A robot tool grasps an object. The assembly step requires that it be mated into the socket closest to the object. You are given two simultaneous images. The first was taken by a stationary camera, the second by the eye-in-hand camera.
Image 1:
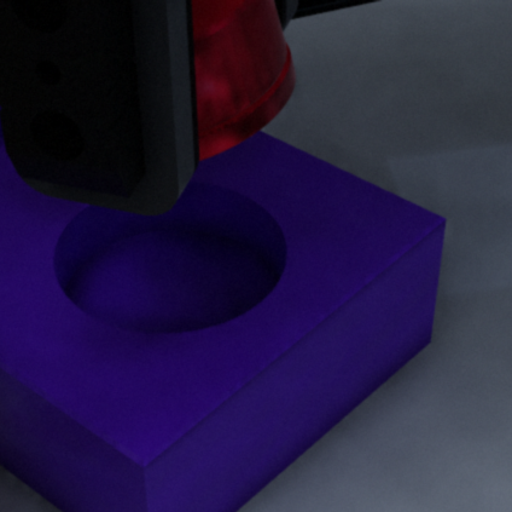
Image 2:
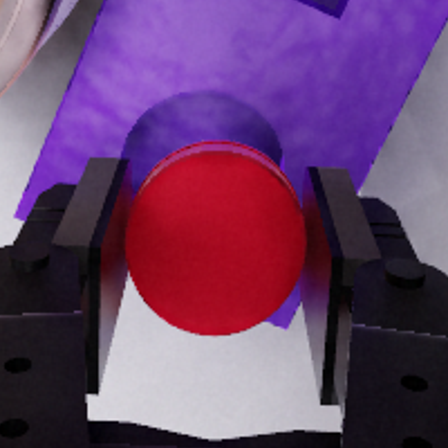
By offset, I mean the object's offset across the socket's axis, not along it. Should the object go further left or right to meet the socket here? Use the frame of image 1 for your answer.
left
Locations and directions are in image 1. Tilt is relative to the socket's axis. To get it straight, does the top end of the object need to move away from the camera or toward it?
Toward
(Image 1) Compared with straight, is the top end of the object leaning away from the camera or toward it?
Away
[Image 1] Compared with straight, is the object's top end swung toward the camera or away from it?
The top end is swung away from the camera.
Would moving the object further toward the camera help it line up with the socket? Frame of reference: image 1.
Yes
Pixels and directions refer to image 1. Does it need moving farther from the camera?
No.
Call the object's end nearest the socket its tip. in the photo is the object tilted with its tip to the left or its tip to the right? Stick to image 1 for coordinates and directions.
right
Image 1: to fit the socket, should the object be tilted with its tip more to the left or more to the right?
left
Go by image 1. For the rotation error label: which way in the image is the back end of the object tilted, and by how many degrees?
Left, 13°
